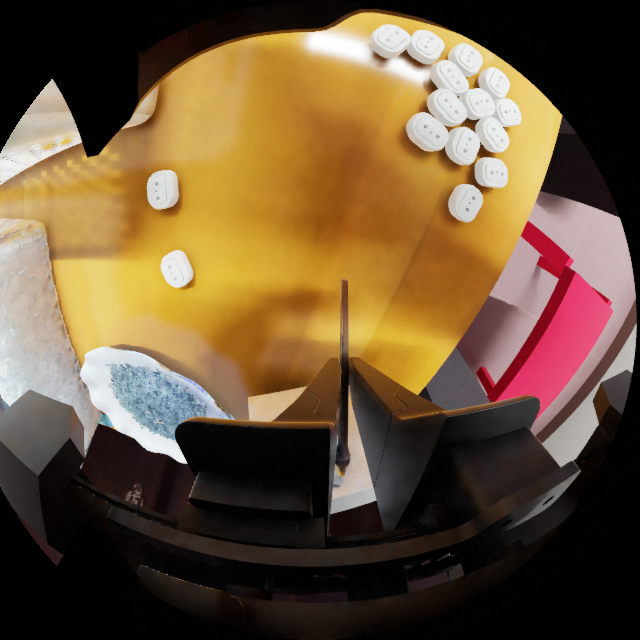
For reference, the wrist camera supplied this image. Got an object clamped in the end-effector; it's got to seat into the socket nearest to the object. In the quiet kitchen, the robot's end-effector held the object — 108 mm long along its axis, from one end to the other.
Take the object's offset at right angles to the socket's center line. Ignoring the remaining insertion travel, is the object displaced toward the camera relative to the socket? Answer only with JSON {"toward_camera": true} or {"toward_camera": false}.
{"toward_camera": false}

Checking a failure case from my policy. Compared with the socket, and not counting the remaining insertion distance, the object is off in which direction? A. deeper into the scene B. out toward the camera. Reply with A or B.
A

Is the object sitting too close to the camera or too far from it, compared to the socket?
Too far

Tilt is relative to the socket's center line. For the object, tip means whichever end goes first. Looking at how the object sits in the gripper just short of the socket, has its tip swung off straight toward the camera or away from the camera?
Its tip has swung 20.8° toward the camera.

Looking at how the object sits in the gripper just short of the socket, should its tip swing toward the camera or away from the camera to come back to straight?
Its tip should swing 20.8° away from the camera.

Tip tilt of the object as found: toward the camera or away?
As found, the tip is tilted 20.8° toward the camera.

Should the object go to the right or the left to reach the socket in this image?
The left

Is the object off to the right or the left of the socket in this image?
The right

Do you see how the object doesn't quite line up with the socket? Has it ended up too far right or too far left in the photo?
It's ended up too far right.
